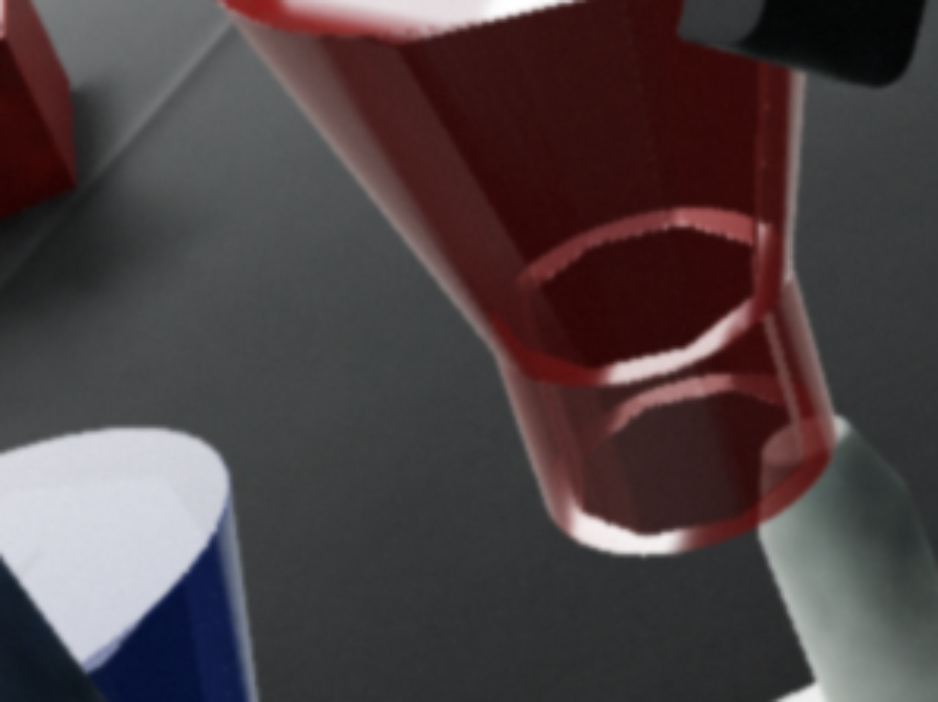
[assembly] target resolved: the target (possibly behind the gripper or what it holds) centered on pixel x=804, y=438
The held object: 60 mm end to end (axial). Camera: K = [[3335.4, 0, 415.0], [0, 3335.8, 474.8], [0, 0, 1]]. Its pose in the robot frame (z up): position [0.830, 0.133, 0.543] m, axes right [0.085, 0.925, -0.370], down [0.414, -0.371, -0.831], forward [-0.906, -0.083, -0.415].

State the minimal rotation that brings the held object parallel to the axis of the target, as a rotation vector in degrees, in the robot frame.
[4, -8, 0]

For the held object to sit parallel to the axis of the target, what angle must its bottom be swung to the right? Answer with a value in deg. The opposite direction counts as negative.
4

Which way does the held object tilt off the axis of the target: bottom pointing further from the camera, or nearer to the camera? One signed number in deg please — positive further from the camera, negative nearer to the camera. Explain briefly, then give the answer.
Bottom at (690, 462)
30 mm back along its center line: (603, 180)
If it were straight, that would be at (572, 169)
The difference has a component of 17.4 px nearer to the camera
At about 4.23 px/mm, that's 17.4 / 4.23 = 4.1 mm
Its upper end leans asin(4.1 / 30) = 8° that way, so its bottom points further from the camera
Final answer: 8

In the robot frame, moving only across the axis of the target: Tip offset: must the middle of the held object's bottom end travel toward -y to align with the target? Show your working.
Move to the right ≈ 10.2 mm, along [0.01, 1.00, 0.00]
Move further from the camera ≈ 1.3 mm, along [-1.00, 0.01, 0.00]
y: 10.2 × 1.0 + 1.3 × 0.01 = 10.2 mm
Final answer: no
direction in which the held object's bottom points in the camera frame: [0.29, 0.79, 0.54]
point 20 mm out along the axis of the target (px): (730, 245)
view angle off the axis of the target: 64°
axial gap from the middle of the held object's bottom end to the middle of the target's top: 2.5 mm
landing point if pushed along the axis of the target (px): (699, 485)
